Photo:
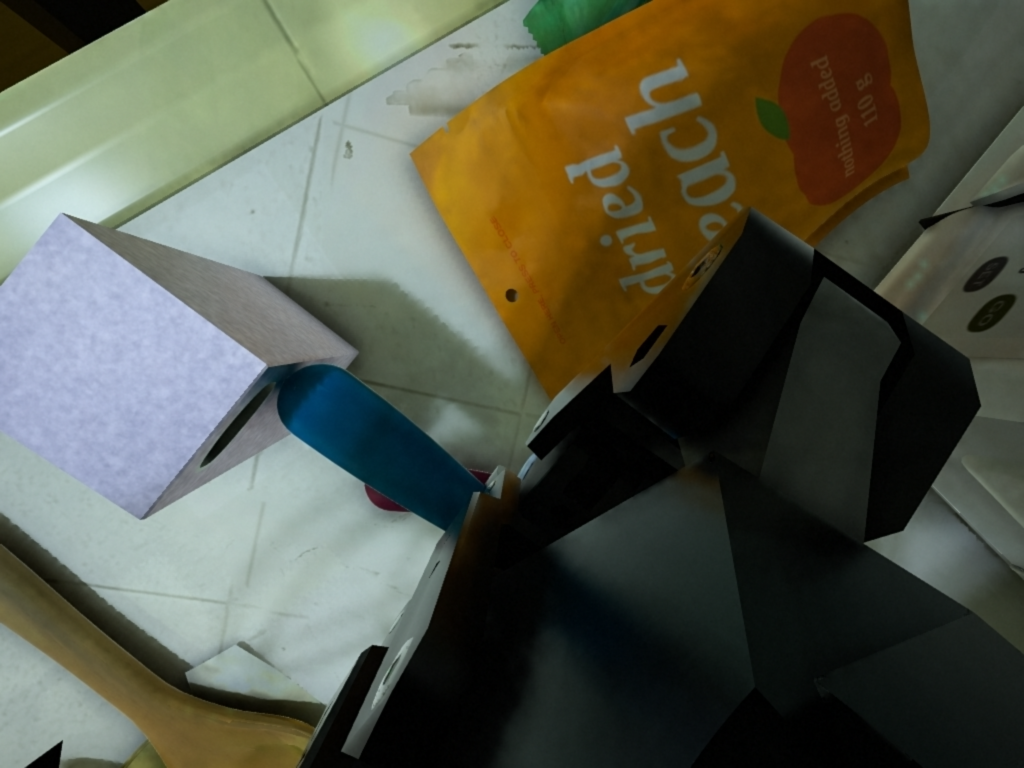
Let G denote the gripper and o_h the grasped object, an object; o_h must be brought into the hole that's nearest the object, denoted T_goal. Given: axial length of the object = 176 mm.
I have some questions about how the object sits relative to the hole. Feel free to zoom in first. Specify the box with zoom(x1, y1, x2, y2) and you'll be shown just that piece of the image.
zoom(190, 280, 560, 650)
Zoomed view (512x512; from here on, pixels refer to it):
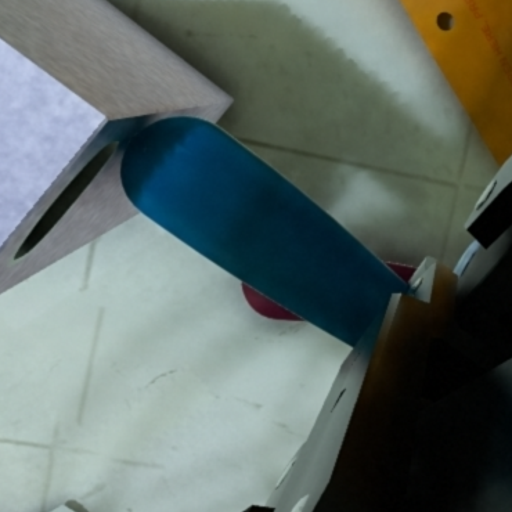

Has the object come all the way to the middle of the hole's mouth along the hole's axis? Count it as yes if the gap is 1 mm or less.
yes
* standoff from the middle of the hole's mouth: 0 mm

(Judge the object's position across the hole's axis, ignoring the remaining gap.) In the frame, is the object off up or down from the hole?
up
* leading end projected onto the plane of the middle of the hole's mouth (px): [133, 136]

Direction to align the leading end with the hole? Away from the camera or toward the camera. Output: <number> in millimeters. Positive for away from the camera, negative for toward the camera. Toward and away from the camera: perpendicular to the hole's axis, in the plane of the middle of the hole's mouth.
-4

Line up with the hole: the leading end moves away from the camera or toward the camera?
toward

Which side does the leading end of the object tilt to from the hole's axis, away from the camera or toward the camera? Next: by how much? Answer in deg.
1° toward
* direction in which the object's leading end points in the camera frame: [-0.76, -0.63, -0.18]
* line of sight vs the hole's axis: 78°
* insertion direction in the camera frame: [-0.77, -0.62, -0.16]
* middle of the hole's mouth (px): [66, 199]
